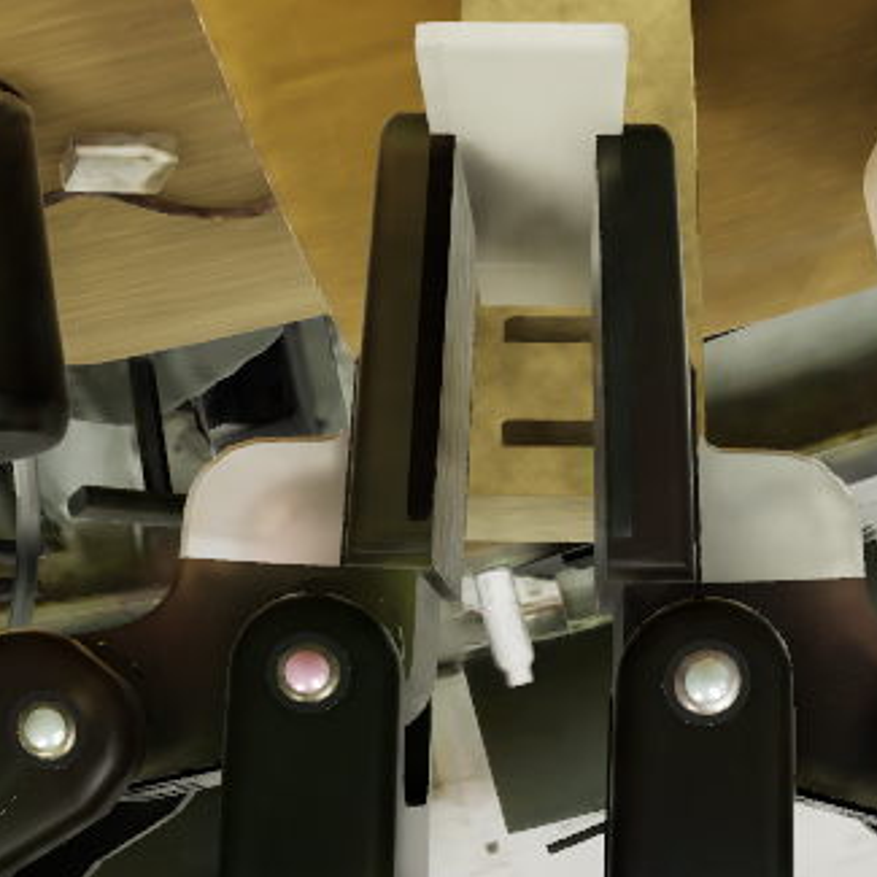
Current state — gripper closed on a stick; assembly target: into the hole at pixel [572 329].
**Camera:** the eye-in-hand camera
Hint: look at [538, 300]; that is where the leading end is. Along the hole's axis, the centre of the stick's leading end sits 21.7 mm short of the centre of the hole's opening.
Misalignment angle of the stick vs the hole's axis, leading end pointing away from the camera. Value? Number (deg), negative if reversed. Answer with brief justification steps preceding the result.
If it were straight, the stick would be seen about 17° from end-on
It's seen about 20° from end-on
Its tail end leans 20 - 17 = 3° away from the camera, so its leading end points towards the camera
Answer: -3

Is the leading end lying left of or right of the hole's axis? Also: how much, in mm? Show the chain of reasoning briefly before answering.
Leading end at [538, 300], hole at [572, 329]
Gap along the axis ≈ 21.7 mm
Pushed straight in, it lands at [540, 353]
Its miss has a component of 31.7 px left
Scale that way ≈ 8.38 px/mm
Offset = 31.7 / 8.38 = 3.8 mm
Answer: left, 3.8 mm

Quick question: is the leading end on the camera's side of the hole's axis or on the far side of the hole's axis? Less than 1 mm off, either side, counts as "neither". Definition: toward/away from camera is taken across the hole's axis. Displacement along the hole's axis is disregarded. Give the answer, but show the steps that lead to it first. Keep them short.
Leading end at [538, 300], hole at [572, 329]
Gap along the axis ≈ 21.7 mm
Pushed straight in, it lands at [540, 353]
Its miss has a component of 23.1 px towards the camera
Scale that way ≈ 7.94 px/mm
Offset = 23.1 / 7.94 = 2.9 mm
Answer: camera's side

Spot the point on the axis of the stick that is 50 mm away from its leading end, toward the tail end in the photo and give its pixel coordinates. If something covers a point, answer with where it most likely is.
[525, 71]

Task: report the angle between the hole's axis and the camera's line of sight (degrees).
16 deg
